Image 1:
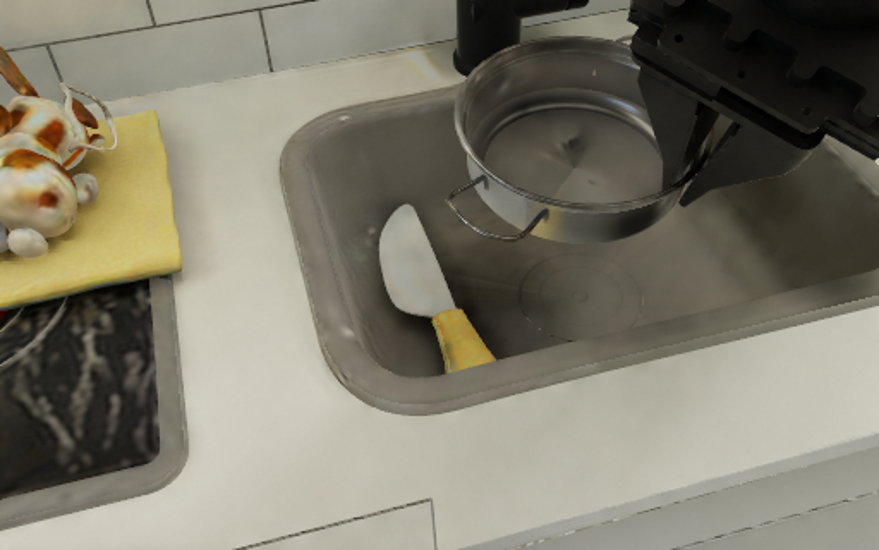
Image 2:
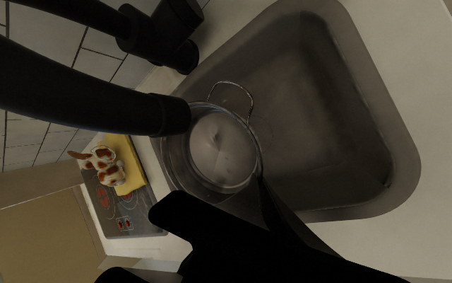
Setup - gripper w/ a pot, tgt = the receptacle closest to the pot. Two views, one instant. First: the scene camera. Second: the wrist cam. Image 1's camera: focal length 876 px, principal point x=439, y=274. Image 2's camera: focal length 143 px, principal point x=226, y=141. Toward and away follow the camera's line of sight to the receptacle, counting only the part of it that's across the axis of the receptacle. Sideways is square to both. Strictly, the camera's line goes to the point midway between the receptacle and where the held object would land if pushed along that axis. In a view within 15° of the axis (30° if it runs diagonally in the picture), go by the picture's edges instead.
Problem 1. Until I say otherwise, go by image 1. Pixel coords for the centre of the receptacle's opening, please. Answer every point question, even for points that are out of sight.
x=584, y=181
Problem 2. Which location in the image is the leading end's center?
x=573, y=170
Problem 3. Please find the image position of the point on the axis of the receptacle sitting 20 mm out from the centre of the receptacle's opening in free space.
x=588, y=142
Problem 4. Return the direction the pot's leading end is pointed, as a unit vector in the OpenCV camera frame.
[0.00, 0.63, 0.78]
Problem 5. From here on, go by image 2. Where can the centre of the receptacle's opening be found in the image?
x=227, y=145
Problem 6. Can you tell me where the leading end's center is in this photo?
x=219, y=151
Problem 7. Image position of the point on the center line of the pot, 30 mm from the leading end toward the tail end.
x=203, y=162
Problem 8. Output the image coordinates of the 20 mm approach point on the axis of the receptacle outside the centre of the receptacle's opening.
x=218, y=149
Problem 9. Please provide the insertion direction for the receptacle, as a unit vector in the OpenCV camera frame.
[0.48, -0.16, 0.86]
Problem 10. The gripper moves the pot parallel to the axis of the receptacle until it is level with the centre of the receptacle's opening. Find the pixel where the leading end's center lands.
x=224, y=149
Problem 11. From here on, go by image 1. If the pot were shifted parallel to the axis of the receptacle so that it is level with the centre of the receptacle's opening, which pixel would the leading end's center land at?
x=572, y=187
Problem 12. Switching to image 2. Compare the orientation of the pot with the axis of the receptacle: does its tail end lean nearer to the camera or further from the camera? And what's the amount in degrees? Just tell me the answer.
nearer, 0.7°
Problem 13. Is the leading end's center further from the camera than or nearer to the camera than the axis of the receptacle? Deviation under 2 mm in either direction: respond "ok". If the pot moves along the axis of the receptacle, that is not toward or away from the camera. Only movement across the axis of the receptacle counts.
further
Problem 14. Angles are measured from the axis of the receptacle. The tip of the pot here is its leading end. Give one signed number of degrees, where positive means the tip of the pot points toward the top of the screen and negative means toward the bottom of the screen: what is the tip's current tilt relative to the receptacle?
6.1
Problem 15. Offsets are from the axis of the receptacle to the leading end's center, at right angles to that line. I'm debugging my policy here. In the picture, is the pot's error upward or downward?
Downward
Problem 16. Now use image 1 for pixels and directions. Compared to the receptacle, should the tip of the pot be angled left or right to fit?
Right.
